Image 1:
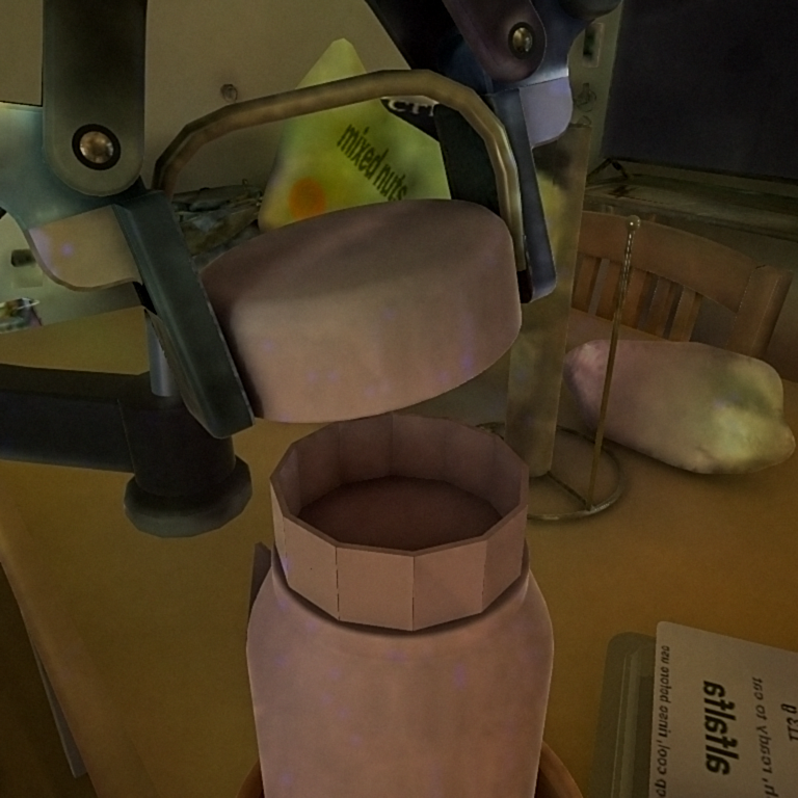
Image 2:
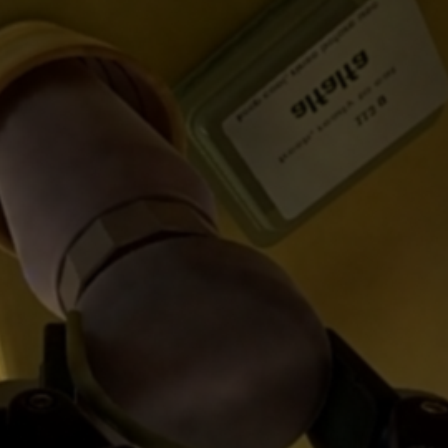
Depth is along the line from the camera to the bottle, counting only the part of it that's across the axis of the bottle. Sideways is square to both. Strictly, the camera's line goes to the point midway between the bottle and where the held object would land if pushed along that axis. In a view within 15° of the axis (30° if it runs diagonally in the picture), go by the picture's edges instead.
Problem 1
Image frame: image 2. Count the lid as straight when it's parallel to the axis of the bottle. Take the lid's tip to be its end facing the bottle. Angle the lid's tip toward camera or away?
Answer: toward
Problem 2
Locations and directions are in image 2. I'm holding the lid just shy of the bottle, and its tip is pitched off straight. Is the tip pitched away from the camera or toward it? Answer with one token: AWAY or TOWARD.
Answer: AWAY
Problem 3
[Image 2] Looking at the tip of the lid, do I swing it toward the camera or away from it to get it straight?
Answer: Toward
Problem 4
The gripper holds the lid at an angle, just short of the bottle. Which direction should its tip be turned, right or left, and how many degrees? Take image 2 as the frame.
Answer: Left, 8 degrees
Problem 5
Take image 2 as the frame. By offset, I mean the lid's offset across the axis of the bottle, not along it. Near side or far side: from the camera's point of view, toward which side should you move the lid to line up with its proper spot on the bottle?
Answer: Far side
